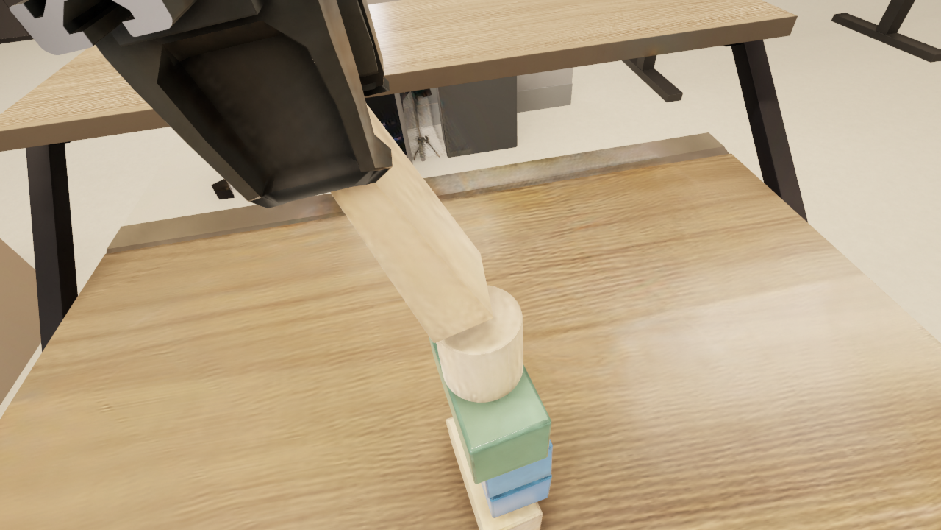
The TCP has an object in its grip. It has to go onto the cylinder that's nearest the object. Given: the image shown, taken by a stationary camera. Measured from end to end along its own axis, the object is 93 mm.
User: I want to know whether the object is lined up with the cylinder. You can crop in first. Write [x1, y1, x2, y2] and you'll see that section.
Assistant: [310, 110, 580, 380]
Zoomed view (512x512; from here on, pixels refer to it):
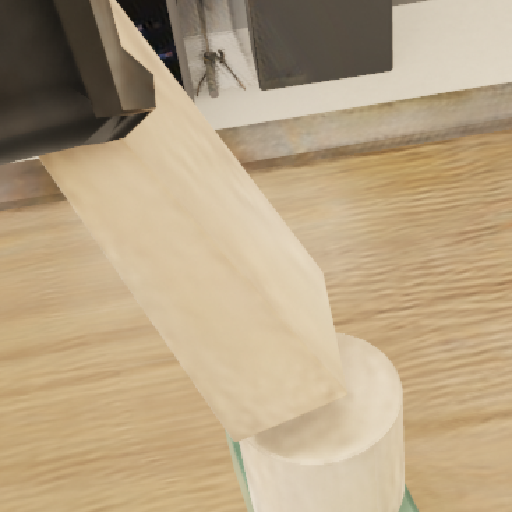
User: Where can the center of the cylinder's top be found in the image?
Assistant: (316, 390)
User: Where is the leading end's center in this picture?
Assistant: (279, 358)
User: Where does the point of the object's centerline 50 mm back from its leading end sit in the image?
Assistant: (117, 140)
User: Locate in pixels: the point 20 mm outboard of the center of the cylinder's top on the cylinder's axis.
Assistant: (307, 311)
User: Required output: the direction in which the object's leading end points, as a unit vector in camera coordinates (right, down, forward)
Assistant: [0.39, 0.61, 0.69]
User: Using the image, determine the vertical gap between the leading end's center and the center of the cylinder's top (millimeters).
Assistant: 7.3 mm
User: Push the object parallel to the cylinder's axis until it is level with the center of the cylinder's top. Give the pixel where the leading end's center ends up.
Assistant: (283, 385)
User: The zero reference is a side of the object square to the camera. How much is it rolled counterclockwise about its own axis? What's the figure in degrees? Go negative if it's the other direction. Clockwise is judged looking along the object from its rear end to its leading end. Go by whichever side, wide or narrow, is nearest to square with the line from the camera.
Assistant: -22
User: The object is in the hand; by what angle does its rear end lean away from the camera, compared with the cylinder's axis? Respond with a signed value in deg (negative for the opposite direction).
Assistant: -1
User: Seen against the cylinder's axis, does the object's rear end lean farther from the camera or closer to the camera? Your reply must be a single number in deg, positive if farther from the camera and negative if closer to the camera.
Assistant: -1
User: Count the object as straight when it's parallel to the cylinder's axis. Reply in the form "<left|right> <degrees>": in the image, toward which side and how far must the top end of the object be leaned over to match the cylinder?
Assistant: right 19
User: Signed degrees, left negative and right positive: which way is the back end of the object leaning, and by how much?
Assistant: -19°
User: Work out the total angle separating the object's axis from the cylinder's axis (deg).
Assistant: 19°
